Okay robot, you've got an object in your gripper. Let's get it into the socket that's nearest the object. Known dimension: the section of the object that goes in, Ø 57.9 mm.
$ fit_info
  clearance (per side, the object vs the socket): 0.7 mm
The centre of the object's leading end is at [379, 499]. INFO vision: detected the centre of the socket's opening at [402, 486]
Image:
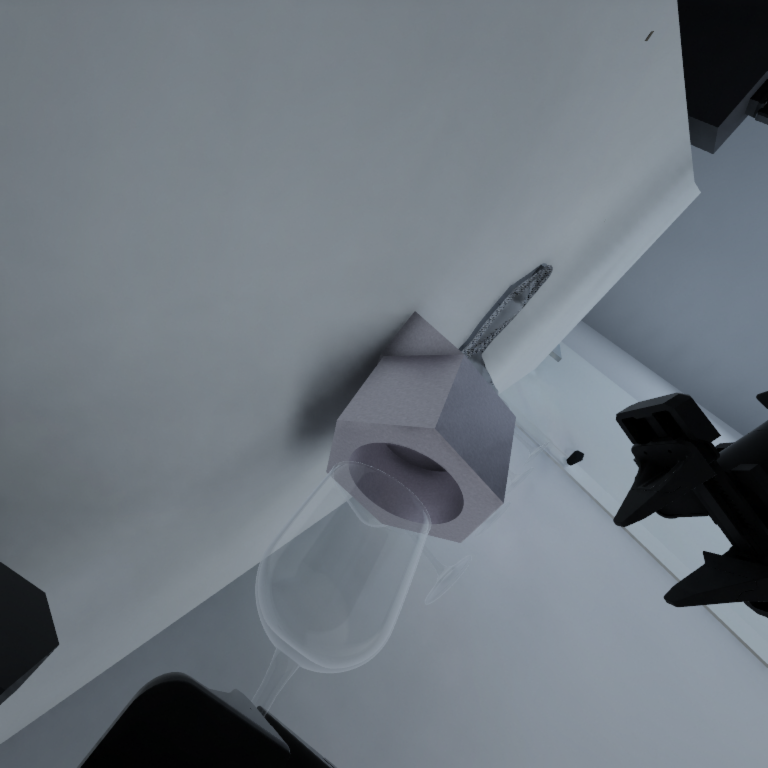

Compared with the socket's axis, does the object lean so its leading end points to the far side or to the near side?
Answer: near side
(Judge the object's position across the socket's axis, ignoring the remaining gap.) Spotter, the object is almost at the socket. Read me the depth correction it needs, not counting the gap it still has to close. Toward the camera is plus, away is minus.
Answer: +4.8 mm
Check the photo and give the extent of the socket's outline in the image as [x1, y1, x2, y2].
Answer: [348, 442, 463, 524]
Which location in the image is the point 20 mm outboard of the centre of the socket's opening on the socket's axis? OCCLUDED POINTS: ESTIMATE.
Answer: [387, 522]
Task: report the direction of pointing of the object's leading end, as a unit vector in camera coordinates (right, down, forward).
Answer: [0.47, -0.60, 0.64]
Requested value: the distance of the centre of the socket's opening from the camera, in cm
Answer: 16.9 cm
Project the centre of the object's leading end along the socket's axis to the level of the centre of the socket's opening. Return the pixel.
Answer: [386, 484]
